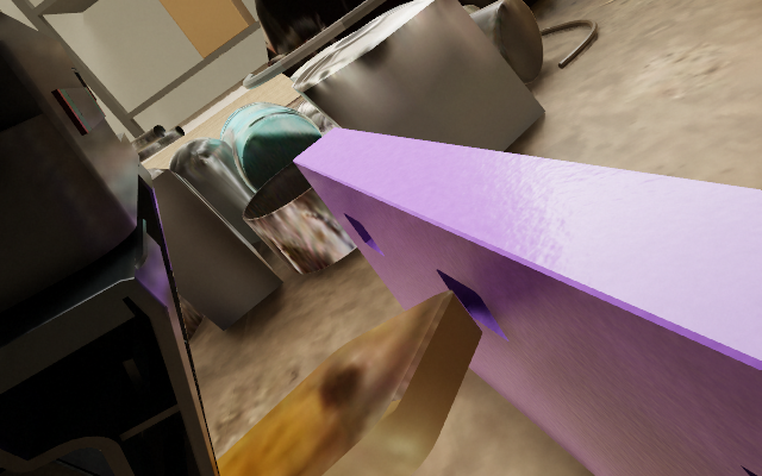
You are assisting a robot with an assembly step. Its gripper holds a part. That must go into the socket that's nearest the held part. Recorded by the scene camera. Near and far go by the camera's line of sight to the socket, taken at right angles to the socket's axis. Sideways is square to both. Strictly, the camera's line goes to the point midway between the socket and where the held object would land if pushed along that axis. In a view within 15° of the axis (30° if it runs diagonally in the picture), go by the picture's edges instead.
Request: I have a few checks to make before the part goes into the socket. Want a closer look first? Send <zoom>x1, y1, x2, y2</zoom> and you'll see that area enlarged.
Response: <zoom>160, 66, 570, 476</zoom>
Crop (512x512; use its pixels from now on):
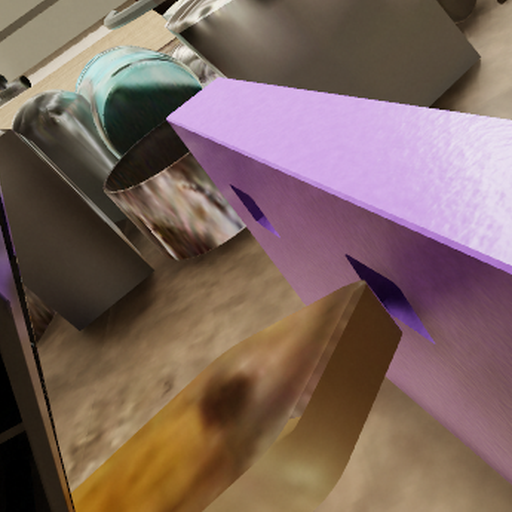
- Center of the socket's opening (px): (387, 296)
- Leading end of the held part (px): (382, 303)
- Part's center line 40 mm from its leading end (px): (211, 469)
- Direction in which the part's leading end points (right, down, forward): [0.73, -0.66, 0.15]
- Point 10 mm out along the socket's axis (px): (347, 332)
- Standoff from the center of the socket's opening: 2.6 mm
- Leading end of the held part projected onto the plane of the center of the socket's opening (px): (393, 294)
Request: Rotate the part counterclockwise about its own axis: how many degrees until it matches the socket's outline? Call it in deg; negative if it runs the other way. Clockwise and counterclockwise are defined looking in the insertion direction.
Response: -1.5
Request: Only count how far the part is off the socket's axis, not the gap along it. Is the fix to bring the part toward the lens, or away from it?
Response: Away from the lens, 5.0 mm.
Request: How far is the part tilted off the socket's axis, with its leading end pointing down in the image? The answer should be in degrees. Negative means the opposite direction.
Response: -1.9
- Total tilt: 2.2 degrees
